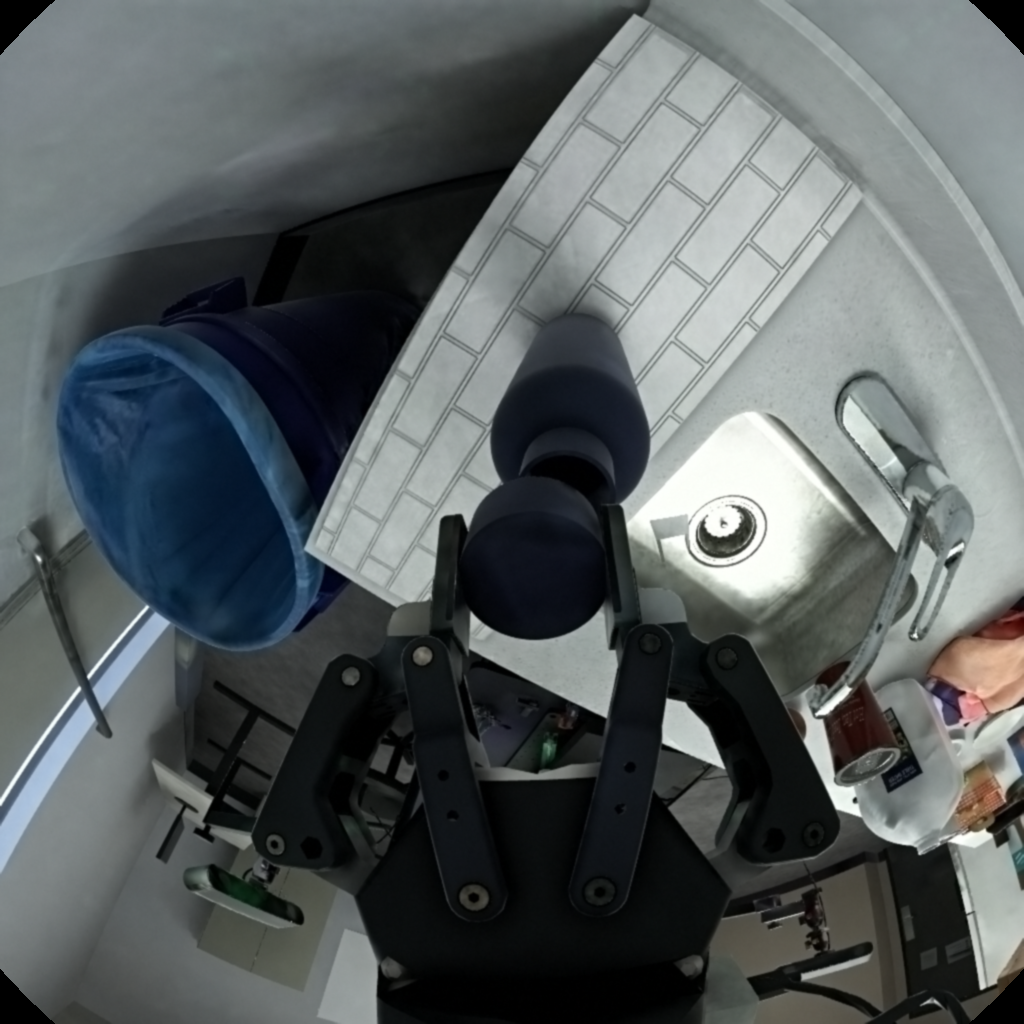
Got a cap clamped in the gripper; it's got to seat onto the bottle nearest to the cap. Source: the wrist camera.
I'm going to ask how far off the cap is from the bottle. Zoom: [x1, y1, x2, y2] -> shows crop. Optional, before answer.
[430, 400, 650, 620]
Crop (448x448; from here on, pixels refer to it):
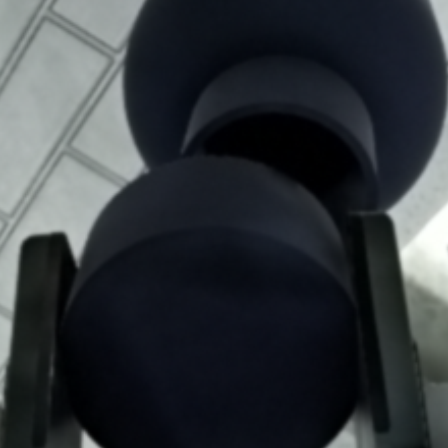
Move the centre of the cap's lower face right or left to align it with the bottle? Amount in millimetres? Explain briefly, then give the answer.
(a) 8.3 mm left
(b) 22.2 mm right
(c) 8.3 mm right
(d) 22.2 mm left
Leading end at [214, 278], bottle at [275, 195]
Gap along the axis ≈ 22.9 mm
Pushed straight on, it lands at [227, 205]
Its miss has a component of 46.3 px left
Scale that way ≈ 5.6 px/mm
Offset = 46.3 / 5.6 = 8.3 mm
Answer: c
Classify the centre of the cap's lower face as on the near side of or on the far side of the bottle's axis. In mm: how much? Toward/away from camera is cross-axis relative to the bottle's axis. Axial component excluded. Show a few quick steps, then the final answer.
Leading end at [214, 278], bottle at [275, 195]
Gap along the axis ≈ 22.9 mm
Pushed straight on, it lands at [227, 205]
Its miss has a component of 16.5 px to the far side
Scale that way ≈ 4.83 px/mm
Offset = 16.5 / 4.83 = 3.4 mm
Answer: far side, 3.4 mm
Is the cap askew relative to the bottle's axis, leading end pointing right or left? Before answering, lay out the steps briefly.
Leading end at [214, 278]
20 mm back along its center line: [212, 344]
If it were straight, that would be at [199, 357]
The difference has a component of 11.1 px right
At about 7.03 px/mm, that's 11.1 / 7.03 = 1.6 mm
Its rear end leans asin(1.6 / 20) = 5° that way, so its leading end points left
Answer: left
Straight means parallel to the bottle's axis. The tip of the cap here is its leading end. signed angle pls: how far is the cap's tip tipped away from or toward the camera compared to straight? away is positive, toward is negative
+8°
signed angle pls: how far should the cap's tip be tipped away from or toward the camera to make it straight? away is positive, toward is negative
-8°
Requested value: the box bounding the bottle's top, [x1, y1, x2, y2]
[174, 102, 377, 279]
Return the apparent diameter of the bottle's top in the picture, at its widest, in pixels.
205 px
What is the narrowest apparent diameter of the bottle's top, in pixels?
177 px
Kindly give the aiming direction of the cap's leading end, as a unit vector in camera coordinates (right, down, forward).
[0.06, -0.42, 0.91]
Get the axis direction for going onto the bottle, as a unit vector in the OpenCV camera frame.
[0.14, -0.53, 0.84]
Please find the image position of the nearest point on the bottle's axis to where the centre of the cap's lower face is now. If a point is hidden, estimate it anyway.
[268, 268]
